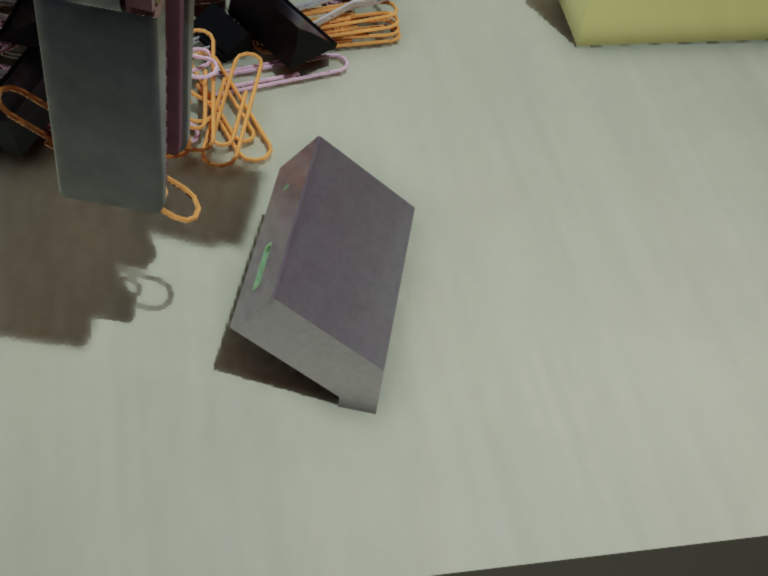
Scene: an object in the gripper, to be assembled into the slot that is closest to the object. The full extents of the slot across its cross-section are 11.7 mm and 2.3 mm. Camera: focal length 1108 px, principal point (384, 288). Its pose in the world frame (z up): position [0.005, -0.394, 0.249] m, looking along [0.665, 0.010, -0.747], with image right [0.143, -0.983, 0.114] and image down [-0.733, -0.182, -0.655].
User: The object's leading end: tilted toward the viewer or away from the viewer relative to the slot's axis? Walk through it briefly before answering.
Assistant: If it were straight, the object would be seen about 75° from end-on
It's seen about 78° from end-on
Its rear end leans 78 - 75 = 3° away from the viewer, so its leading end points toward the viewer
Final answer: toward
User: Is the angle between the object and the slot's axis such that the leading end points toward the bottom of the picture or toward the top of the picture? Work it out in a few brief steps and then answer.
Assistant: Leading end at (199, 214)
30 mm back along its center line: (73, 139)
If it were straight, that would be at (78, 132)
The difference has a component of 8.9 px toward the bottom of the picture
At about 4.94 px/mm, that's 8.9 / 4.94 = 1.8 mm
Its rear end leans asin(1.8 / 30) = 3° that way, so its leading end points toward the top of the picture
Final answer: up
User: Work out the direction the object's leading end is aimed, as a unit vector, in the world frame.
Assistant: [0.00, -0.87, -0.50]
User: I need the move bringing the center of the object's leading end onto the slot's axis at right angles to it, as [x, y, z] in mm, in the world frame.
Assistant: [-0.7, 0.9, -1.2]
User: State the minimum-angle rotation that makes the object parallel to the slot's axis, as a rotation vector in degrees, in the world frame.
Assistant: [5, 0, 0]
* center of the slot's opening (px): (262, 265)
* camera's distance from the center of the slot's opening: 24.6 cm
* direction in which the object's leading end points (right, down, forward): [0.79, 0.48, 0.37]
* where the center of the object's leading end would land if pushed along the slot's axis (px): (266, 260)
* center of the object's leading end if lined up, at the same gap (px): (194, 219)
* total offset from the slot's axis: 1.6 mm
